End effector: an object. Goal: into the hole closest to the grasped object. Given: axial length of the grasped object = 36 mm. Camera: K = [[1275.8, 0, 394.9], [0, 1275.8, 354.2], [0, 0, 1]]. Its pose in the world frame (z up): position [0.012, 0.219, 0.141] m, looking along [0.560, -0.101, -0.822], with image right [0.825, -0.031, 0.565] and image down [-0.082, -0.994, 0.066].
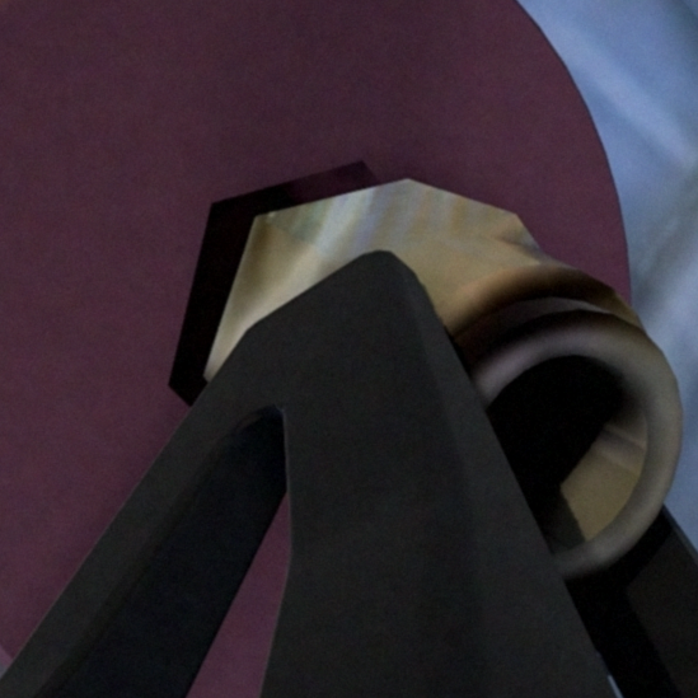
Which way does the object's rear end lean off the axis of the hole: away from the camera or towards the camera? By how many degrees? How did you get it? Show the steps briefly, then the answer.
Leading end at [355, 331]
30 mm back along its center line: [519, 432]
If it were straight, that would be at [572, 352]
The difference has a component of 37.8 px towards the camera
At about 10.23 px/mm, that's 37.8 / 10.23 = 3.7 mm
Its rear end leans asin(3.7 / 30) = 7° that way, so its leading end points away from the camera
=> Towards, 7 degrees
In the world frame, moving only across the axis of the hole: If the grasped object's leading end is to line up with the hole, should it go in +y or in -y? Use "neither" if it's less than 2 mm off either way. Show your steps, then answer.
Move down in the image ≈ 0.0 mm, along [-0.15, -0.99, 0.00]
Move away from the camera ≈ 0.2 mm, along [0.99, -0.15, 0.00]
y: 0.0 × -0.99 + 0.2 × -0.15 = 0.0 mm
=> neither
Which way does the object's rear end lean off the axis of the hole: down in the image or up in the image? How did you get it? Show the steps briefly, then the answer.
Leading end at [355, 331]
30 mm back along its center line: [519, 432]
If it were straight, that would be at [572, 352]
The difference has a component of 83.8 px down in the image
At about 13.56 px/mm, that's 83.8 / 13.56 = 6.2 mm
Its rear end leans asin(6.2 / 30) = 12° that way, so its leading end points up in the image
=> Down
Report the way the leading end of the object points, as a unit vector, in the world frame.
[0.15, 0.18, -0.97]
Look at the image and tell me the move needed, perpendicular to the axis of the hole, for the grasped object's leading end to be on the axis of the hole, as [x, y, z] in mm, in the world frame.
[0.2, 0.0, 0.0]
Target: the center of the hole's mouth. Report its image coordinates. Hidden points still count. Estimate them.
[323, 328]
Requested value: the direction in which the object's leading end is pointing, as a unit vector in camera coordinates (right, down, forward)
[-0.43, -0.26, 0.87]
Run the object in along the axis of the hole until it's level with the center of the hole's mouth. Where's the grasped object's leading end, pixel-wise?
[321, 328]
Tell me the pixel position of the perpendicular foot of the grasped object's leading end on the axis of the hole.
[356, 332]
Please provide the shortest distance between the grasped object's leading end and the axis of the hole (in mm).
0.2 mm
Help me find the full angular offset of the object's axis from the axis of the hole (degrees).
14 degrees
